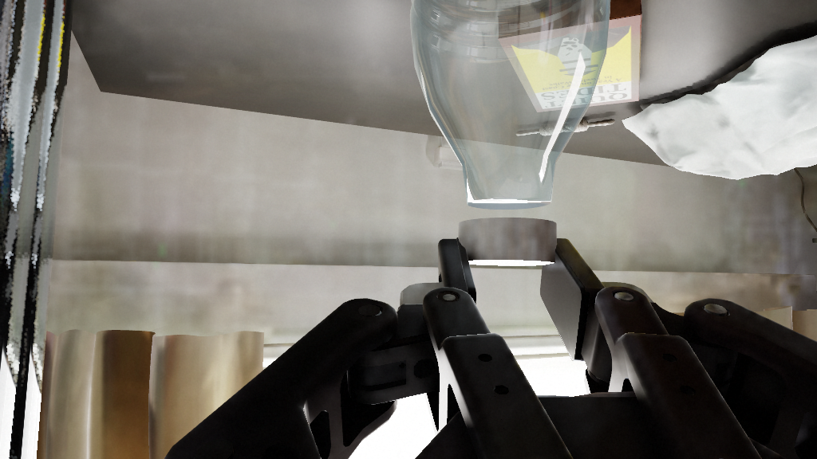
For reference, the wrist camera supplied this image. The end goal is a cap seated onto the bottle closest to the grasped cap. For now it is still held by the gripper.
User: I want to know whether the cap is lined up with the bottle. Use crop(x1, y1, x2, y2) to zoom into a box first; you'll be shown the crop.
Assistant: crop(430, 180, 590, 340)
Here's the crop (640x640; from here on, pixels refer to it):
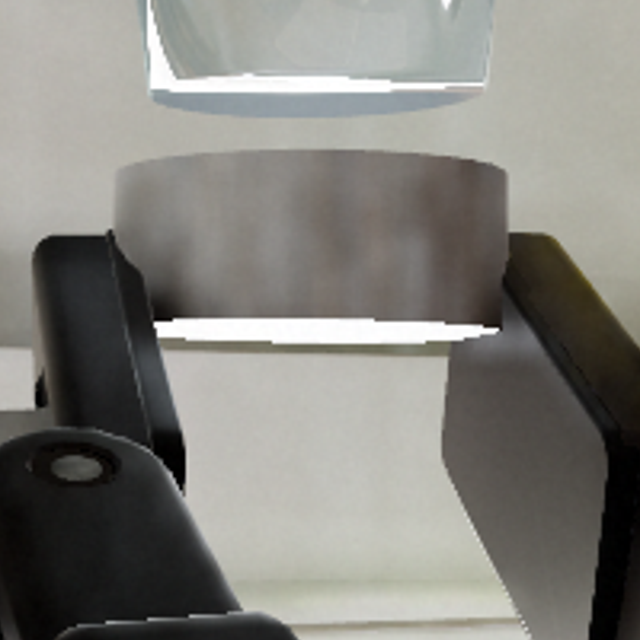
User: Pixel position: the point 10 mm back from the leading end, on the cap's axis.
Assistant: [307, 305]
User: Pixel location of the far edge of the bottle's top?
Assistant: [315, 118]
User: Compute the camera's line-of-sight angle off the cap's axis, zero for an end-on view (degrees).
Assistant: 83 deg
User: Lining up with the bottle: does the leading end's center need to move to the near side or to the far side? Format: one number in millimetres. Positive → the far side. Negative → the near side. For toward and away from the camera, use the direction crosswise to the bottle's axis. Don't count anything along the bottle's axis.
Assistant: -3.9
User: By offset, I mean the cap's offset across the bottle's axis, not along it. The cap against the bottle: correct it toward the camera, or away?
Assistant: toward the camera
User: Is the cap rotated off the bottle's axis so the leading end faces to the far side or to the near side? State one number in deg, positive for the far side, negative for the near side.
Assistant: 0
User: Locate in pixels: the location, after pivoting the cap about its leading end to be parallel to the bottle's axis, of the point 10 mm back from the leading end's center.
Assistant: [309, 305]
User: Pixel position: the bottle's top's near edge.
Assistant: [315, 64]
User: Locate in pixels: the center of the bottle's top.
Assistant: [315, 93]
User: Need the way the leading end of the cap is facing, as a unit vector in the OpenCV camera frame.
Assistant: [0.02, -0.99, 0.12]
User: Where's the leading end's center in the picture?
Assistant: [307, 175]
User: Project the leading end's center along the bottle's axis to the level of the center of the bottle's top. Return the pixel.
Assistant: [306, 101]
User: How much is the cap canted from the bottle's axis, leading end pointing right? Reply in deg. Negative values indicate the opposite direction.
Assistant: +1
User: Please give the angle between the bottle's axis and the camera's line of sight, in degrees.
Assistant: 81 deg
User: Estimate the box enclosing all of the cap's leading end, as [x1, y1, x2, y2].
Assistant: [114, 149, 507, 198]
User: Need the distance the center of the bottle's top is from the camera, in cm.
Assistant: 16.3 cm
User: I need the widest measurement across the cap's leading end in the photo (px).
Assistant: 393 px
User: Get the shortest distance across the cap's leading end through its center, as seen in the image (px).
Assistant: 50 px
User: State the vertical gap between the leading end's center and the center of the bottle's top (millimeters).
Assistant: 5.8 mm
